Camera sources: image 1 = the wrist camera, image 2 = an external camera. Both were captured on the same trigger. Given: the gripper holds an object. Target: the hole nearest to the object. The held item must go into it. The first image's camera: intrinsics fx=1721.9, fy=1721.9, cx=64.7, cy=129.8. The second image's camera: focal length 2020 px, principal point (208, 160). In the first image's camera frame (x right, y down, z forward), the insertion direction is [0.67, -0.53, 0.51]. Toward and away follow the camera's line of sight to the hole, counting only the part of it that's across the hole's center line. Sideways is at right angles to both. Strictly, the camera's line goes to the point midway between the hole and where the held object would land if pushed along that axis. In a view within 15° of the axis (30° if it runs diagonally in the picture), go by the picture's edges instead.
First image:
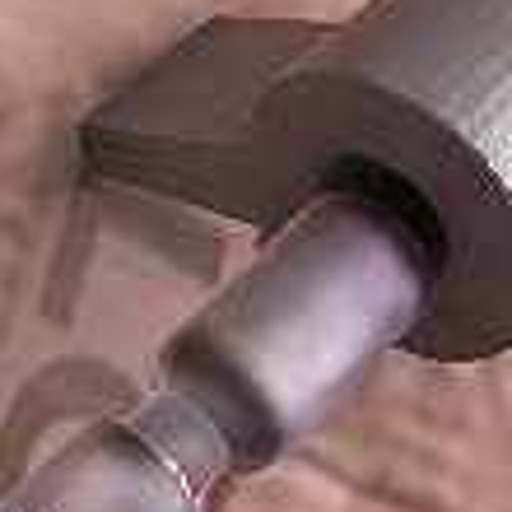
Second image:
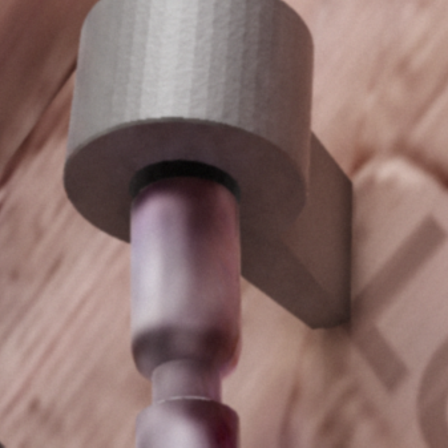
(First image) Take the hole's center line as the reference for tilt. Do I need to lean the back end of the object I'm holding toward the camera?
Yes.
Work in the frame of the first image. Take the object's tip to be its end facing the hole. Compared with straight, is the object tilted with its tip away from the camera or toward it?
It's tilted with its tip toward the camera.
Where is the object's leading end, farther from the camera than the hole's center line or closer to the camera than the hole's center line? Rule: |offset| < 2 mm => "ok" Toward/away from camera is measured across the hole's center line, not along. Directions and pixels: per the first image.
ok
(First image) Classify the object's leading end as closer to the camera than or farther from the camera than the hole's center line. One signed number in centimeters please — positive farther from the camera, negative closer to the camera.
-0.02
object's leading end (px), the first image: (374, 250)
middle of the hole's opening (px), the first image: (380, 222)
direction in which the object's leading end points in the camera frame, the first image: [0.70, -0.57, 0.44]
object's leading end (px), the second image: (184, 203)
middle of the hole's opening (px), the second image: (184, 191)
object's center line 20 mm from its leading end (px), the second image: (185, 309)
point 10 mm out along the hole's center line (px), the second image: (180, 242)
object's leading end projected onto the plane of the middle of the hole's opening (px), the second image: (186, 185)
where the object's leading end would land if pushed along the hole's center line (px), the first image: (392, 232)
